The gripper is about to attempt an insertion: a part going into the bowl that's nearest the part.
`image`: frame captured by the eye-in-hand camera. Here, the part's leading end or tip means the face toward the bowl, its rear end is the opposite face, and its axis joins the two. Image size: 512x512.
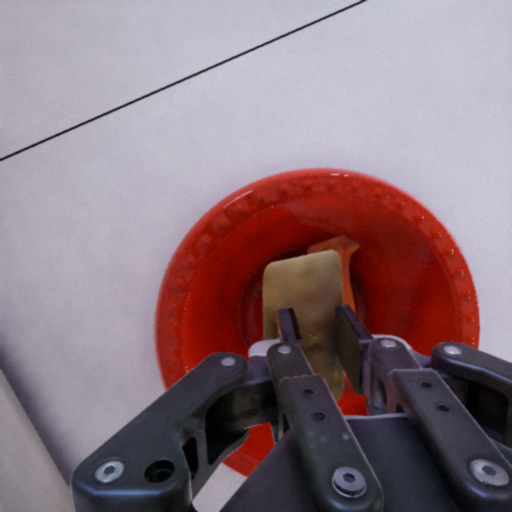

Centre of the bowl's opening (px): (323, 335)
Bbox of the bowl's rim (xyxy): [184, 197, 456, 467]
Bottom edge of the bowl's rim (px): (322, 469)
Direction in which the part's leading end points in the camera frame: [-0.08, -0.09, 0.99]
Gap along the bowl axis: 1 mm
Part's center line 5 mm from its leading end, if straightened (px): (305, 330)
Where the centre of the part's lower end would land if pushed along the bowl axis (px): (302, 326)
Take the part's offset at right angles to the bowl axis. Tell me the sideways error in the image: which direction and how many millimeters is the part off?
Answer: Left, 10 mm
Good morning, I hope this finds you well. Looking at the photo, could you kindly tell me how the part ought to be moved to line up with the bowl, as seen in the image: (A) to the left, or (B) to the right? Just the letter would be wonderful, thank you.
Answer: B
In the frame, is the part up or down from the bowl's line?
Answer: It's up from the line in the frame.
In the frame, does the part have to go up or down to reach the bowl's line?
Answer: It has to go down in the frame.
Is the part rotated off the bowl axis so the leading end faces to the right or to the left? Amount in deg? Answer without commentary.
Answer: Left, 1 degree
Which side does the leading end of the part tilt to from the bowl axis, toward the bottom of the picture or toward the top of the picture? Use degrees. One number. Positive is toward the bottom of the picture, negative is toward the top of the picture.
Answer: -1
